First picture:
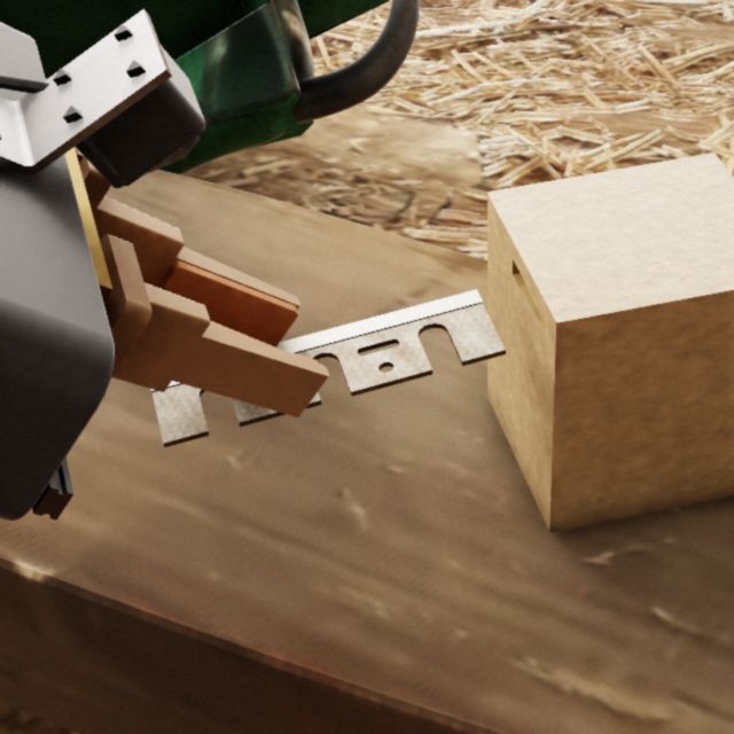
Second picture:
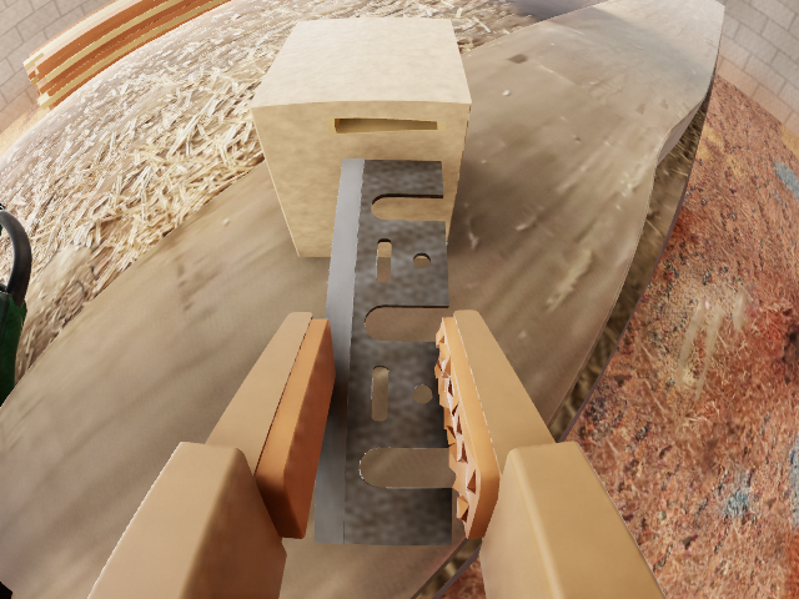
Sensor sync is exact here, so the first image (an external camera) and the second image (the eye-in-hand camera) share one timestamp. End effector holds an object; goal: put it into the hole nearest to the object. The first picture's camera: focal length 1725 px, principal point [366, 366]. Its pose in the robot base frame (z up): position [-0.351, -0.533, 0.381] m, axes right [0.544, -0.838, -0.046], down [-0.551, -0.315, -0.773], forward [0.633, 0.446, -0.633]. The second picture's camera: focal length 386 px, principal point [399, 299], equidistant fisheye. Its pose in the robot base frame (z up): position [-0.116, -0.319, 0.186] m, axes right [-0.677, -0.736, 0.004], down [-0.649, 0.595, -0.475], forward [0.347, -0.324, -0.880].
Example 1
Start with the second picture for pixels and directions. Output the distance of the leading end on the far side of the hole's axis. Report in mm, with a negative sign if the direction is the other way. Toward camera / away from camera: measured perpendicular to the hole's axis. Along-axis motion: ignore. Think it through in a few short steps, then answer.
The second picture: leading end at [391, 161], hole at [386, 125]
The first picture: leading end at [491, 321], hole at [528, 297]
Let g be the gap along the axis, d the offset away from the second picture's camera, and s the offset to the right in the second picture
s ≈ 1.9 mm
In the second picture it looks 9.2 mm out along the axis: 0.59 g + 0.81 d - 0.01 s = 9.2
In the first picture it looks 10.0 mm out along the axis: 0.97 g + 0.17 d - 0.19 s = 10.0
Solving: g = 10.0 mm, d = 4.1 mm
Answer: 4.1

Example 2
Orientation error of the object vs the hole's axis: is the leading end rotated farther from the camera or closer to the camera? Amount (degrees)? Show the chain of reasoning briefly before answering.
If it were straight, the object would be seen about 41° from end-on
It's seen about 47° from end-on
Its tail end leans 47 - 41 = 6° farther from the camera, so its leading end points closer to the camera
Answer: 6° closer

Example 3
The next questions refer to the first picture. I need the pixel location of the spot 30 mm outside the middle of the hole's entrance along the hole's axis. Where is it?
[409, 318]

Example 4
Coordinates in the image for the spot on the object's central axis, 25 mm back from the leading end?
[393, 348]

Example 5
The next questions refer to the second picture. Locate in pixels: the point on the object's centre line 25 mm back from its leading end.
[388, 247]

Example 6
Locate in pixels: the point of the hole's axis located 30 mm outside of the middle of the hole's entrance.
[380, 209]

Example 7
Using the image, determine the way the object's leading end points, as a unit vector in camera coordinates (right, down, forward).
[0.01, -0.92, 0.38]

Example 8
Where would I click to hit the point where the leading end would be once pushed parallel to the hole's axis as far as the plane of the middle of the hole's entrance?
[392, 137]

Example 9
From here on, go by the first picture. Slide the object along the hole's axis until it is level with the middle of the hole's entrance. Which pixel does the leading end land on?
[530, 314]
